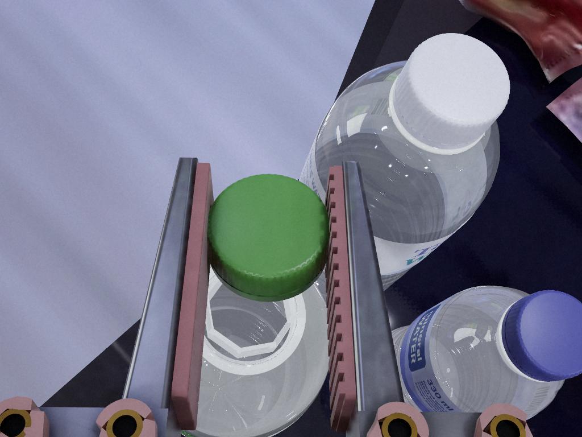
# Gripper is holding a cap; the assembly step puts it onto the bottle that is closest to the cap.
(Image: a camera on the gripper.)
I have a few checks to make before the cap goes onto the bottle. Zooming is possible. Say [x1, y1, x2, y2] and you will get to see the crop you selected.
[80, 80, 400, 400]
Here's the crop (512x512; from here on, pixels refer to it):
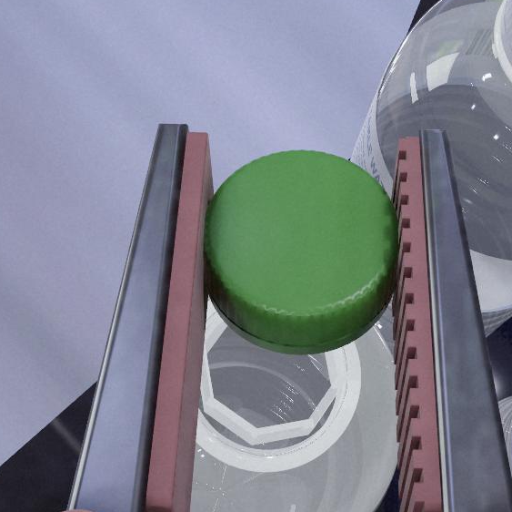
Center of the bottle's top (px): (271, 361)
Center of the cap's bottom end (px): (301, 267)
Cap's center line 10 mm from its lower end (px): (301, 232)
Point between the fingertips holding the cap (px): (302, 181)
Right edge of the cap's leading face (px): (396, 266)
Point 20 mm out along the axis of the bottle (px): (283, 331)
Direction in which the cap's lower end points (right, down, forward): [-0.03, 0.53, 0.85]
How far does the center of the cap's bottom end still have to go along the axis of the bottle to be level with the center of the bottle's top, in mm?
Unclear when looking along the axis: probably 2 to 19 mm. A side view would settle it.
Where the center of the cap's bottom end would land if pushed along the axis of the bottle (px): (295, 283)
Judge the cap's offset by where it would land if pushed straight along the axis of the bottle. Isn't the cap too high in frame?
Yes
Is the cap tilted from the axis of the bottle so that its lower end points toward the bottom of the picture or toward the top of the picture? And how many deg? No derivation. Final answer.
Down, 13°
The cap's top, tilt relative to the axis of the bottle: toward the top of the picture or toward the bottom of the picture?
Up
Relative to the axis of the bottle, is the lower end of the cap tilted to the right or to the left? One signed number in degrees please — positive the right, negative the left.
6
